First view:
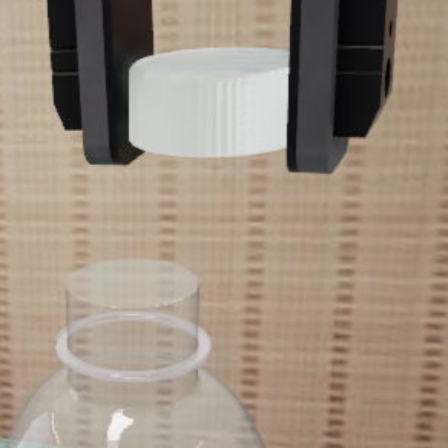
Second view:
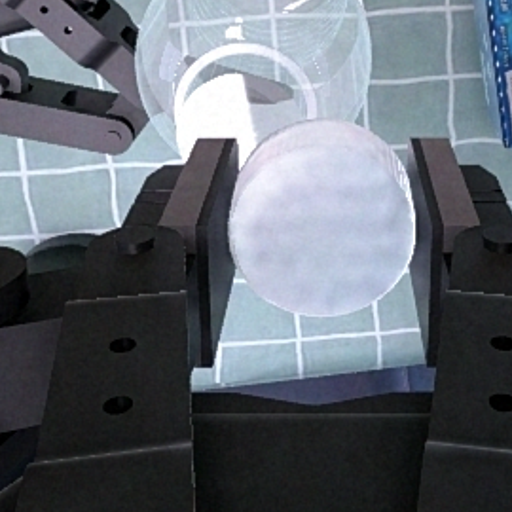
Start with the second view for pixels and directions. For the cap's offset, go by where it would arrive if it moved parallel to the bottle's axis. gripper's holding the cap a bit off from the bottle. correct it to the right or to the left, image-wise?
to the left

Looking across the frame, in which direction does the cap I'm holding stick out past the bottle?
To the right.
